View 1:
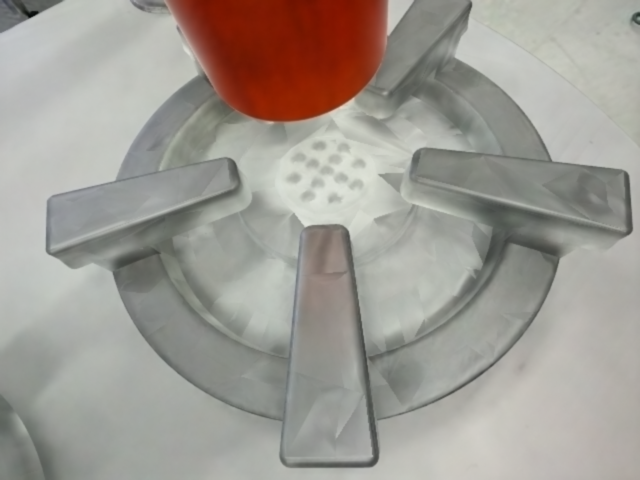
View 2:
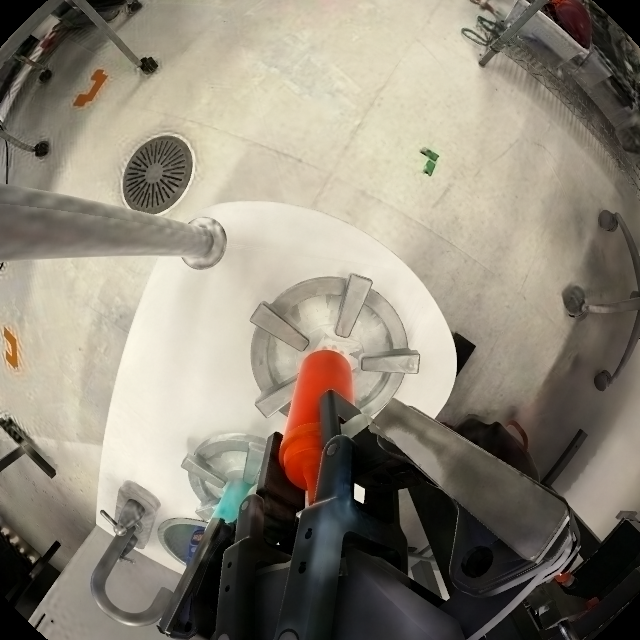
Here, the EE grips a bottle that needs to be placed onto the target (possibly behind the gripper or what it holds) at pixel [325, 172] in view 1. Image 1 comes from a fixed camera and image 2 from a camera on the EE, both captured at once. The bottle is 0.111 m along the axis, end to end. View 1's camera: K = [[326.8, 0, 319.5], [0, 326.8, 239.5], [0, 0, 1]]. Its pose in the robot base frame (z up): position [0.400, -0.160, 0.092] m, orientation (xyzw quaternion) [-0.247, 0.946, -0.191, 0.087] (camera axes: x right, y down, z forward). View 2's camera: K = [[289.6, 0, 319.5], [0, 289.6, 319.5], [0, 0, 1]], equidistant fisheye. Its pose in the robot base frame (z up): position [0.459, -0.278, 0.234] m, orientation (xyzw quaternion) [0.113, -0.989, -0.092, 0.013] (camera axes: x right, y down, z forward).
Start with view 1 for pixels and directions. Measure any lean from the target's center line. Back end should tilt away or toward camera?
away
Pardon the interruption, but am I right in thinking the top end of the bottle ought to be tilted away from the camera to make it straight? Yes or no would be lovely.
Yes
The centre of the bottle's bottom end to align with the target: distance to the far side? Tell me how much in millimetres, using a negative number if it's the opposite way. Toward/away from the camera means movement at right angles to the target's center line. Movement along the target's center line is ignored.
-4.2
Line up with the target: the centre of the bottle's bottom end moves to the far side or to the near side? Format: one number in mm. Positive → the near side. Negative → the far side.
4.2
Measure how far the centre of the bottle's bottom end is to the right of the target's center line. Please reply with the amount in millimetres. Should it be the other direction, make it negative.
-3.5
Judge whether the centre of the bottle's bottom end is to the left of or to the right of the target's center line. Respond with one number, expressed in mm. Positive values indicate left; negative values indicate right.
3.5
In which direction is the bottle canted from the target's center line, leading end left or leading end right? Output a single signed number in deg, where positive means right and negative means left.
4
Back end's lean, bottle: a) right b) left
b
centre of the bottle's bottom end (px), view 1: (295, 51)
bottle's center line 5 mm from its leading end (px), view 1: (290, 28)
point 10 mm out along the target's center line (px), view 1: (322, 149)
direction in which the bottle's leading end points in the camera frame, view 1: [0.14, 0.32, 0.94]
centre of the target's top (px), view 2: (330, 360)
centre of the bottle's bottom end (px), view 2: (325, 373)
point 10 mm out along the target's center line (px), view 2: (330, 364)
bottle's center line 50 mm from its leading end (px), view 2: (324, 415)
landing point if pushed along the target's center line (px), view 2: (324, 357)
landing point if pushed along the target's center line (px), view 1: (312, 162)
